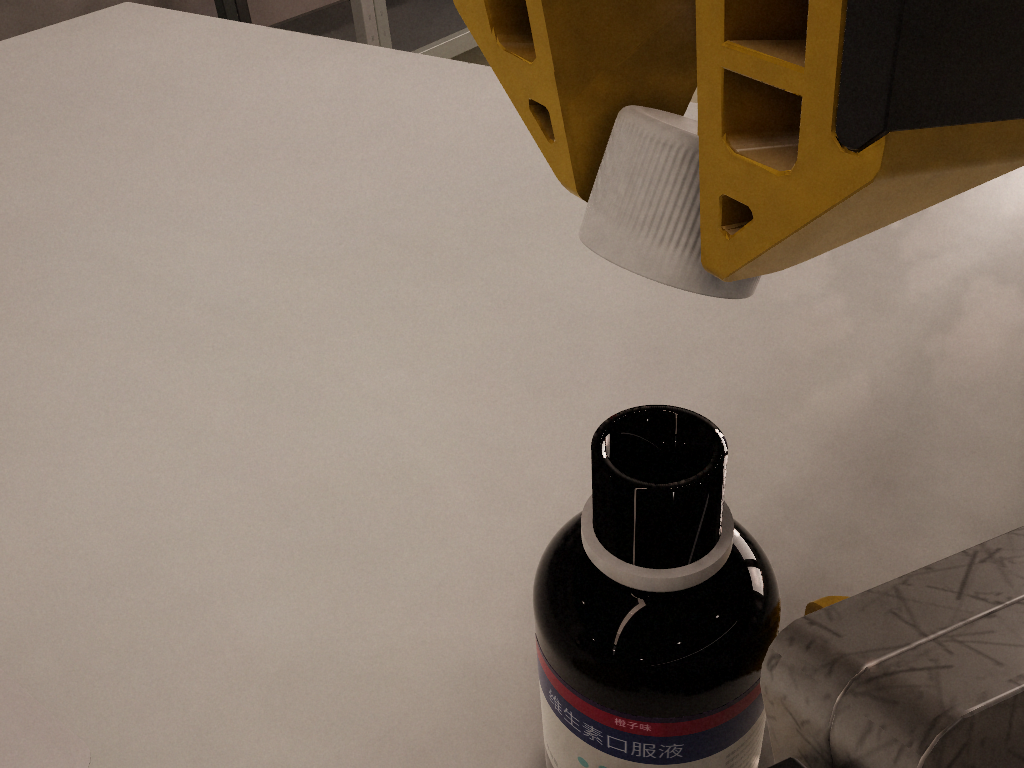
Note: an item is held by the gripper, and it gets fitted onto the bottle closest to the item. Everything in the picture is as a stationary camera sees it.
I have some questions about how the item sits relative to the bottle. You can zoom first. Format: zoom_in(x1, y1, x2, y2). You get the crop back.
zoom_in(320, 90, 840, 610)
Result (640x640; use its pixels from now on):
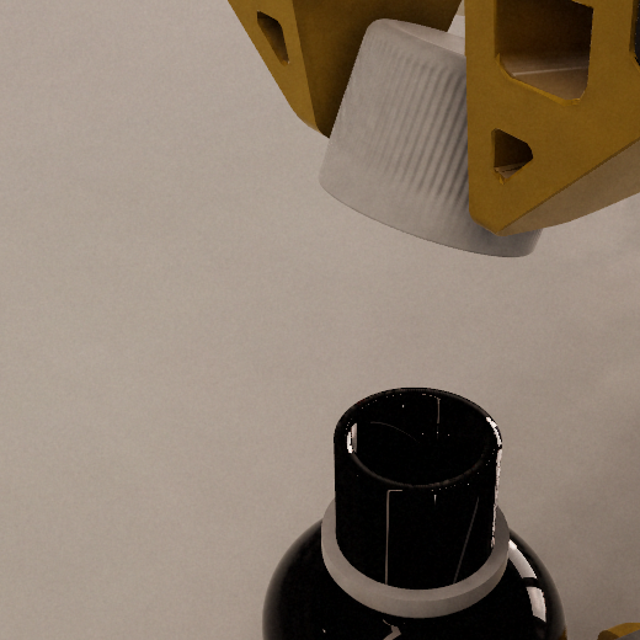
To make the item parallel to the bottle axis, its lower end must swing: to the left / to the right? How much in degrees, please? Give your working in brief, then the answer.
Lower end at [425, 211]
10 mm back along its center line: [454, 132]
If it were straight, that would be at [427, 135]
The difference has a component of 26.8 px to the right
At about 8.71 px/mm, that's 26.8 / 8.71 = 3.1 mm
Its back end leans asin(3.1 / 10) = 18° that way, so its lower end points to the left
Answer: Right, 18°
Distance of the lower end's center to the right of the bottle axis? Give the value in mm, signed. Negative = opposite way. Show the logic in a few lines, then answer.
Lower end at [425, 211], bottle at [417, 438]
Gap along the axis ≈ 36.3 mm
Pushed straight on, it lands at [418, 440]
Its miss has a component of 1.1 px to the right
Scale that way ≈ 7.27 px/mm
Offset = 1.1 / 7.27 = 0.2 mm
Answer: 0.2
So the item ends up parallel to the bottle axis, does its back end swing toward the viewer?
Yes
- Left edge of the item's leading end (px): [317, 176]
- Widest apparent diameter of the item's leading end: 229 px
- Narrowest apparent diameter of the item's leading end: 50 px
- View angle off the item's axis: 78°
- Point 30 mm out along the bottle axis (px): [422, 254]
